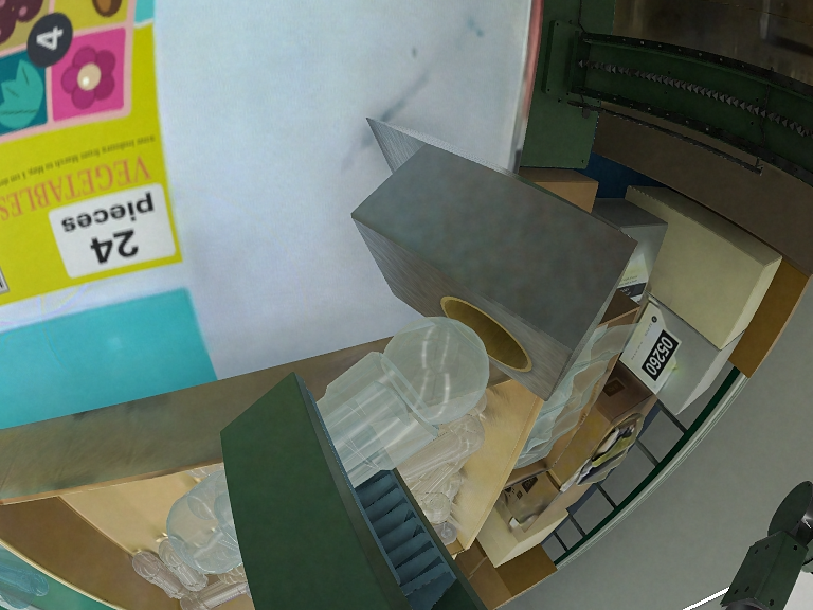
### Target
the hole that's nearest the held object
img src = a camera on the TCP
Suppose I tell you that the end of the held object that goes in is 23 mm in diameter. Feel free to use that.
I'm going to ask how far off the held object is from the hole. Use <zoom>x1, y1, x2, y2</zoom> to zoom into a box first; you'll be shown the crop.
<zoom>280, 210, 630, 560</zoom>
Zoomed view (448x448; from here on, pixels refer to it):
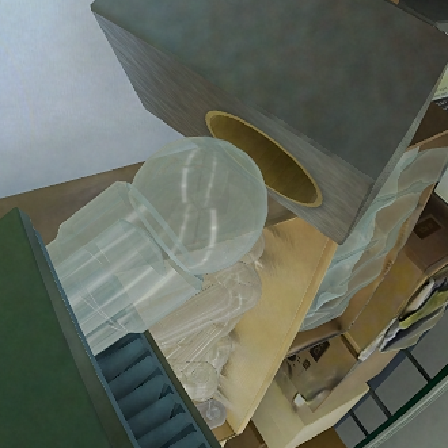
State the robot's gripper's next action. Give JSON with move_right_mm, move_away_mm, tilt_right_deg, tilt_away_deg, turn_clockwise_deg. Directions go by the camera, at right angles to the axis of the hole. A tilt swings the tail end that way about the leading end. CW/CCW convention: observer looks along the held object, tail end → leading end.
{"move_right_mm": 1.2, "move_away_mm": 3.4, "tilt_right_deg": 12, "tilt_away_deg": -9, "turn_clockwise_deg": 0}
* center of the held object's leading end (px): (252, 162)
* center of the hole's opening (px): (262, 161)
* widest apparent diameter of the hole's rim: 134 px
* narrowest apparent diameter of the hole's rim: 38 px
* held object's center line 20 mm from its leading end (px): (159, 235)
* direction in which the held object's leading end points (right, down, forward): [0.79, -0.62, 0.02]
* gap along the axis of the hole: 2.2 mm
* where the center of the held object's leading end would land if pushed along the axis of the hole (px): (260, 152)
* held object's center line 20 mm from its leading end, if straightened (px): (176, 254)
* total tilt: 15 deg
